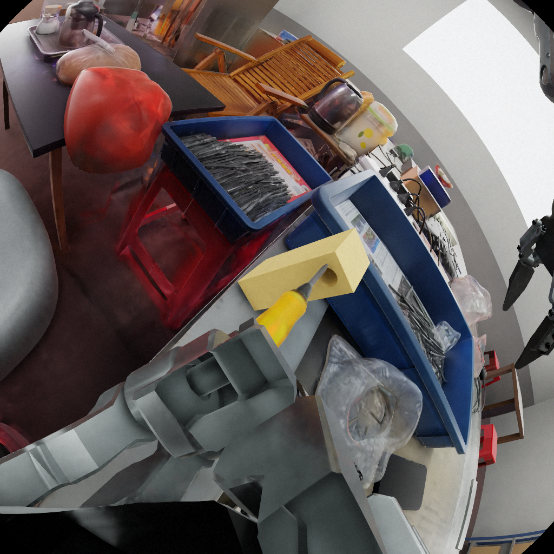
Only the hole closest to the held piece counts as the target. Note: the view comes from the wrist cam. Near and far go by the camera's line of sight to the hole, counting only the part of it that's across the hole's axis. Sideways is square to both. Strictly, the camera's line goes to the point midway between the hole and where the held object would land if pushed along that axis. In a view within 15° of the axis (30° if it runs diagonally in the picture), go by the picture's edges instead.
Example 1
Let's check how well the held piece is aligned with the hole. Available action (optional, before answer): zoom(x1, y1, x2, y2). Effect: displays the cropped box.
zoom(260, 210, 360, 310)
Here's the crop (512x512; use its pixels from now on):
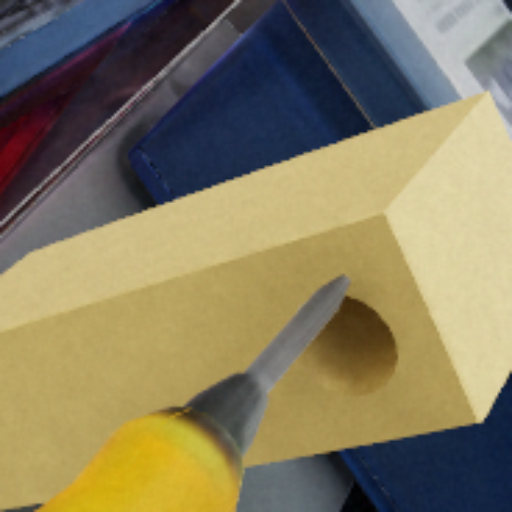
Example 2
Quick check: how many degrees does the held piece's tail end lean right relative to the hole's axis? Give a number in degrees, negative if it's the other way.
0
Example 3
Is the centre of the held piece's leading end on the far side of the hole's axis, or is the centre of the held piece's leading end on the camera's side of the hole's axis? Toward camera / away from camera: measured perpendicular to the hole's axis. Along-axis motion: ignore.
Camera's side
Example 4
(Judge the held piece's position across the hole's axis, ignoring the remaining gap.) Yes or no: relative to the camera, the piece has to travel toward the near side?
No
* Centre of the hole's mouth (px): (343, 345)
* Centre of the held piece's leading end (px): (343, 280)
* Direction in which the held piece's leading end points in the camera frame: [0.53, -0.48, 0.70]
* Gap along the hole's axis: 3.4 mm
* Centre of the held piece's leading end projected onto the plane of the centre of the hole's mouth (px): (354, 268)
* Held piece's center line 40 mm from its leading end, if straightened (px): (186, 463)
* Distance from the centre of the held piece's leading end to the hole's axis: 11.4 mm
